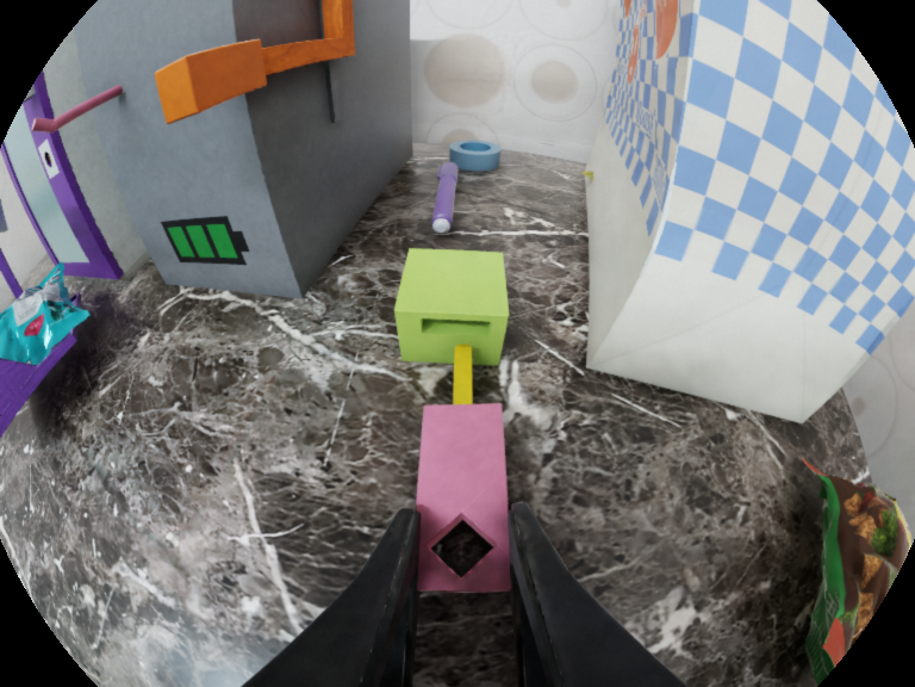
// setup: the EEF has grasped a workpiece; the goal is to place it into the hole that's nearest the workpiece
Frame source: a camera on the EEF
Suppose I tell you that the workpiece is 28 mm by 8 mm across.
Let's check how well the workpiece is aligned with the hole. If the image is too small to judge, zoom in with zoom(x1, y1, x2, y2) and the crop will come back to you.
zoom(200, 180, 610, 590)
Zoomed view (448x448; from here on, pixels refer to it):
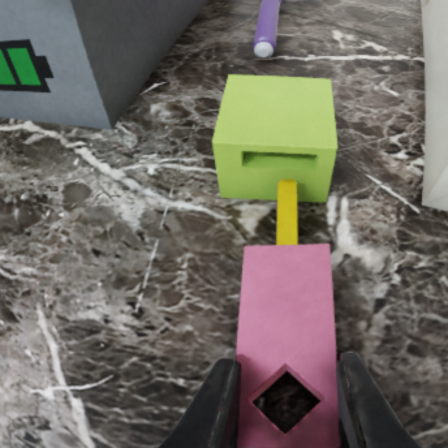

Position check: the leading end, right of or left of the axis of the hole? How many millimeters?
right, 3.4 mm

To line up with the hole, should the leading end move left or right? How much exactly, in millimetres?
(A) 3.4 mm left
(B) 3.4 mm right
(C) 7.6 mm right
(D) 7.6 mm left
A

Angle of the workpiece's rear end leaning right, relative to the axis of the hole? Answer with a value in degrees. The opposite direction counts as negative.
1

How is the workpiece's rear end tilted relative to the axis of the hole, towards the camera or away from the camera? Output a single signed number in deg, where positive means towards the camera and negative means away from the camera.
3

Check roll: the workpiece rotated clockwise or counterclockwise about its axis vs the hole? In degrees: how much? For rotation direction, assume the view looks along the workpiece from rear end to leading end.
counterclockwise, 5°

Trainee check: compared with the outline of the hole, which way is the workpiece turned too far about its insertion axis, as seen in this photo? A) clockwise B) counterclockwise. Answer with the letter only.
B

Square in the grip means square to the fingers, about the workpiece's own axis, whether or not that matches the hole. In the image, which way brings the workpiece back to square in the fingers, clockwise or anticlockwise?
clockwise

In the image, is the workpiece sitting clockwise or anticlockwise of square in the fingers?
anticlockwise

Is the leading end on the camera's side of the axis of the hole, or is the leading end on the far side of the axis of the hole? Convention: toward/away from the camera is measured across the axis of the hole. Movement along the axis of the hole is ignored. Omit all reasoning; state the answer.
far side

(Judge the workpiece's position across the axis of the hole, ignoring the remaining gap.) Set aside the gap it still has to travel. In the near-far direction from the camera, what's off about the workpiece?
It's too far from the camera.

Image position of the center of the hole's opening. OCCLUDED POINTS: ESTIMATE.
x=279, y=160

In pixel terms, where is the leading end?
x=287, y=182

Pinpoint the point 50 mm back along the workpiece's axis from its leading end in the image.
x=287, y=302

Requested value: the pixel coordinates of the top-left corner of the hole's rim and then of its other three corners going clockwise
x=240, y=151, x=319, y=154, x=316, y=170, x=242, y=166

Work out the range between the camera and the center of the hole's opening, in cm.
14.1 cm

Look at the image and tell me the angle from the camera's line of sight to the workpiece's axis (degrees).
47°

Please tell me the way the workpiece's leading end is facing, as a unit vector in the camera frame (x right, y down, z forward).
[0.01, -0.73, 0.69]

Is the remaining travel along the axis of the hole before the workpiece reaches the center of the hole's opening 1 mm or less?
no

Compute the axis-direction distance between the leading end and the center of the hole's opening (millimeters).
3.5 mm

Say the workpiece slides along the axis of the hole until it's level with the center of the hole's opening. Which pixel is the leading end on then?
x=287, y=175

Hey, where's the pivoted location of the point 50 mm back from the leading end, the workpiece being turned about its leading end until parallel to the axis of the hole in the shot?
x=283, y=305
